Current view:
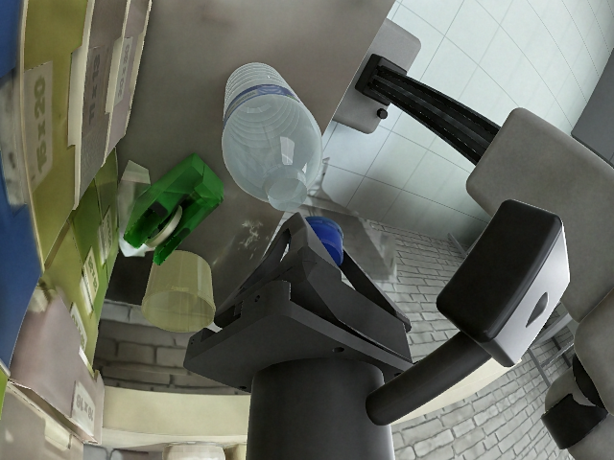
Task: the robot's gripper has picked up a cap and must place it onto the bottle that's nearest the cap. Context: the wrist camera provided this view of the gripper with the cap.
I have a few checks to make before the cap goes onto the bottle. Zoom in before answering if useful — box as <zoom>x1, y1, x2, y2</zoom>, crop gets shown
<zoom>250, 160, 380, 290</zoom>
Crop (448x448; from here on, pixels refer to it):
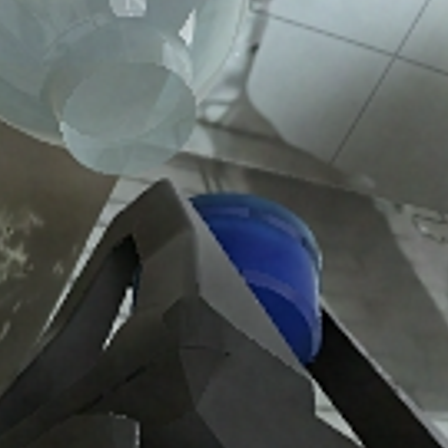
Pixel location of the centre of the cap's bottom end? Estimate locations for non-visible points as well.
(226, 266)
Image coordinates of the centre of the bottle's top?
(129, 120)
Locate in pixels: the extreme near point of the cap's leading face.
(204, 193)
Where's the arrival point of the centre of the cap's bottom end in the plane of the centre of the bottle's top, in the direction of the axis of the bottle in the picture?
(197, 191)
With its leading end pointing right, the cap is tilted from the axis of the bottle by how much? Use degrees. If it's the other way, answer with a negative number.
15
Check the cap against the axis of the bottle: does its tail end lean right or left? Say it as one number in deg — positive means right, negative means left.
-15
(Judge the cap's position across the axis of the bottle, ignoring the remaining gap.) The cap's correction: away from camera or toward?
Toward the camera.
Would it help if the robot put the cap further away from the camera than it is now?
No
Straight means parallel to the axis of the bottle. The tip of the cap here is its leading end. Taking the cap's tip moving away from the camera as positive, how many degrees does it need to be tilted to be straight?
-5°
